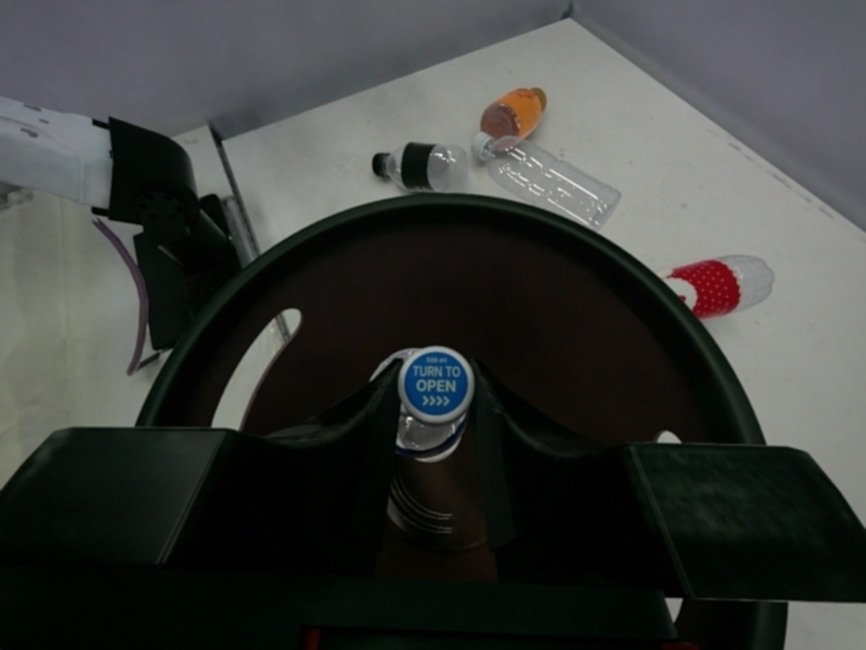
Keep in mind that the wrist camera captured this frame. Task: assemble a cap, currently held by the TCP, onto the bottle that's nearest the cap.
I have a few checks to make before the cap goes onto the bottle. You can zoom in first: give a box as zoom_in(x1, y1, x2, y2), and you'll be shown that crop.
zoom_in(320, 290, 540, 510)
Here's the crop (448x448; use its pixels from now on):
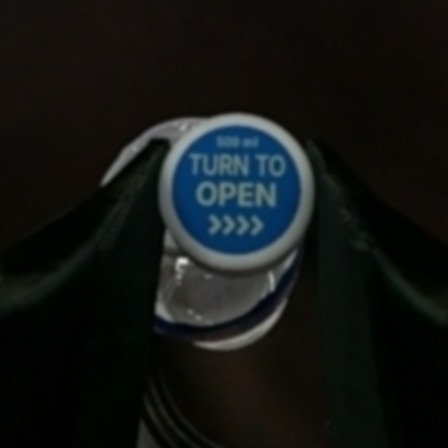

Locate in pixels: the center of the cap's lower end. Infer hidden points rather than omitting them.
(237, 201)

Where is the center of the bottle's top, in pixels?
(178, 175)

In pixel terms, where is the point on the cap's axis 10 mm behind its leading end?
(236, 192)

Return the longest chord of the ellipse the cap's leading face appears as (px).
149 px

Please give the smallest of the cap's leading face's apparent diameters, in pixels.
147 px

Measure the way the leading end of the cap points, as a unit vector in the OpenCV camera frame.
[0.03, 0.36, 0.93]

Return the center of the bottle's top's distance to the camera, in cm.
15.1 cm

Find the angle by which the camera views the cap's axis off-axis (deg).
10°

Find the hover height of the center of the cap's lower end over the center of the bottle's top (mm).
5 mm

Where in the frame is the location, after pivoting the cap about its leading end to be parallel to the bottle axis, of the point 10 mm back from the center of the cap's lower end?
(235, 189)

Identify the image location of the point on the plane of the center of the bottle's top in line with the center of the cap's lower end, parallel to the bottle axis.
(238, 206)

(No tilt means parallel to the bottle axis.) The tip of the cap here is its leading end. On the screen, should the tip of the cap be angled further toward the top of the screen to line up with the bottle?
No

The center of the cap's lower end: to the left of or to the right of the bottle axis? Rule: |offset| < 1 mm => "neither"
Right

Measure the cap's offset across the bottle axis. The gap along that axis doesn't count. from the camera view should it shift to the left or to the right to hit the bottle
to the left

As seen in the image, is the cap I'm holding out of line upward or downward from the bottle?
downward

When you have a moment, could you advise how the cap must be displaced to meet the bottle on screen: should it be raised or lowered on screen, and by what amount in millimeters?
Raised, 7 mm
